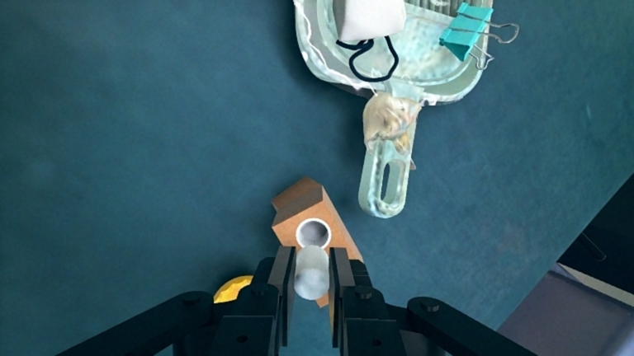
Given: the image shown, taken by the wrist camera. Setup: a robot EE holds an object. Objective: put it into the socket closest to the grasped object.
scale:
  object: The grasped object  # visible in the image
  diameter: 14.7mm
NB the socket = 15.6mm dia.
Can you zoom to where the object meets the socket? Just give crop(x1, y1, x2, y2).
crop(270, 210, 380, 320)
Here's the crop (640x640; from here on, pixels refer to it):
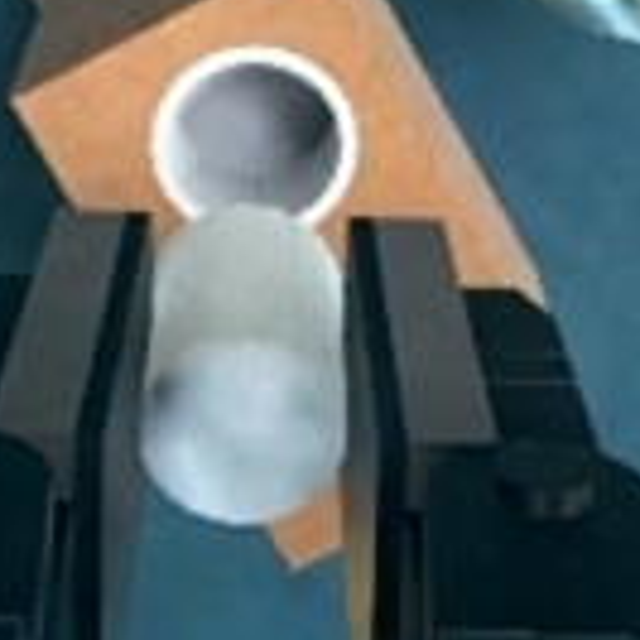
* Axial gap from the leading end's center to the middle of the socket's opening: 26 mm
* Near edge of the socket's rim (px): (257, 62)
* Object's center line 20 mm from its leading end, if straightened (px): (242, 403)
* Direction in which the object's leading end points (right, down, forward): [0.00, -0.30, 0.95]
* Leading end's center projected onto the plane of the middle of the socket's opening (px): (251, 162)
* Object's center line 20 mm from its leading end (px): (243, 430)

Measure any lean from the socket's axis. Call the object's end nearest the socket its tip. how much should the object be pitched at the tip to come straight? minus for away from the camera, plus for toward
-6°

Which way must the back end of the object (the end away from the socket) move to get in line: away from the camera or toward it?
Toward it
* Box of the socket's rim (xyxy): [168, 63, 340, 226]
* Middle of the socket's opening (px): (254, 145)
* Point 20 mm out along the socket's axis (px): (251, 232)

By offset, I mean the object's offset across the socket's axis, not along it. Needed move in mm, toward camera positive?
2 mm
